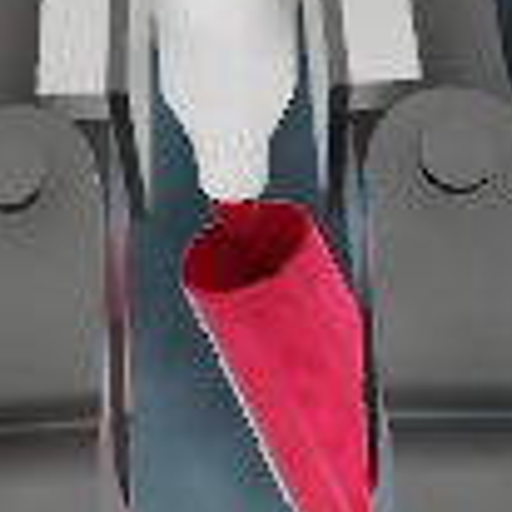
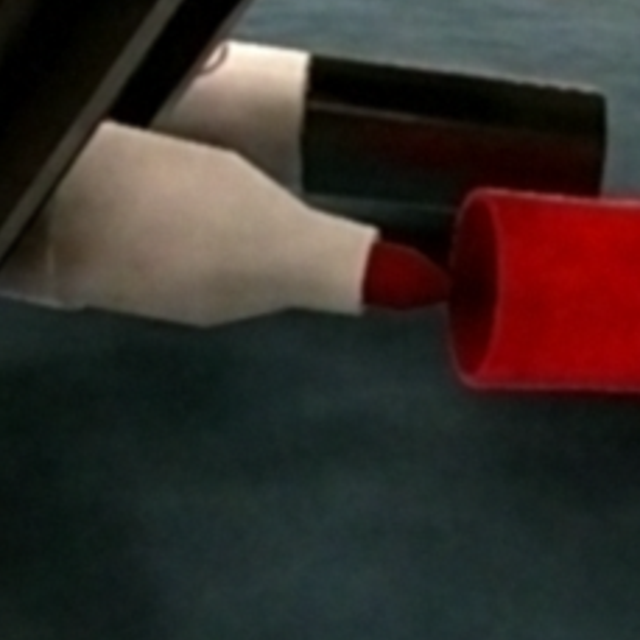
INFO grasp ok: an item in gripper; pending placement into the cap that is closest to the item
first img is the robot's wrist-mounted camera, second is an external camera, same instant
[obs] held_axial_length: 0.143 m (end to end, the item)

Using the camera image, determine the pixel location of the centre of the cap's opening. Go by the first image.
[244, 247]
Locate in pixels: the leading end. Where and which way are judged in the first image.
[235, 233]
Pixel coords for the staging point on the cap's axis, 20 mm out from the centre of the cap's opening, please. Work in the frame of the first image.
[163, 85]
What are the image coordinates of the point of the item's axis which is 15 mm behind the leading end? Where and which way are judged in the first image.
[229, 103]
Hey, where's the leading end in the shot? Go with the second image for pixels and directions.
[450, 290]
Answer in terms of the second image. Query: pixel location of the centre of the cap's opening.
[471, 287]
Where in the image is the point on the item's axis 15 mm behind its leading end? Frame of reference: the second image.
[247, 246]
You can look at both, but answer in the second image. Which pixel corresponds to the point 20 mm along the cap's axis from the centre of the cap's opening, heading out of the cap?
[185, 271]
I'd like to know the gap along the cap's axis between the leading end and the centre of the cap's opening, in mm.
1.7
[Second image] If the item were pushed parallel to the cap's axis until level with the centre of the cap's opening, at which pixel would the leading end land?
[472, 291]
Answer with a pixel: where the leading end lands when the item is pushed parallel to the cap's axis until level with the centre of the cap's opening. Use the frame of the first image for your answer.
[242, 246]
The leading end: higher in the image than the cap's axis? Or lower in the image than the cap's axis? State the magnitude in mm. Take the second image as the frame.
0.3 mm lower
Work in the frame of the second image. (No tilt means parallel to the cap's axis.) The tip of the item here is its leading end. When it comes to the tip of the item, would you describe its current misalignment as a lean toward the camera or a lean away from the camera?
Toward
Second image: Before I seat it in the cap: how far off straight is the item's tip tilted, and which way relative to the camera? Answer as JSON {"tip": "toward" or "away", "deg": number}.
{"tip": "toward", "deg": 18.5}
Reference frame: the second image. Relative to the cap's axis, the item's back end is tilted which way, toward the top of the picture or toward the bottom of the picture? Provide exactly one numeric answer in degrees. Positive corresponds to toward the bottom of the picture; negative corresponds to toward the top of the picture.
-9.0
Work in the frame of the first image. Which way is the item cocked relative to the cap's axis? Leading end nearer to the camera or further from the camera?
further
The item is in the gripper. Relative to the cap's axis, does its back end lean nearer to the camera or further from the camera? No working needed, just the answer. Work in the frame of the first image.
nearer
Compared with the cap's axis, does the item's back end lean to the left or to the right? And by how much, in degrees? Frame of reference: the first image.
19.7° right
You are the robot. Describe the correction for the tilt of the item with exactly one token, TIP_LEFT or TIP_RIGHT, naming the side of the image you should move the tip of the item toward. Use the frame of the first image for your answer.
TIP_RIGHT
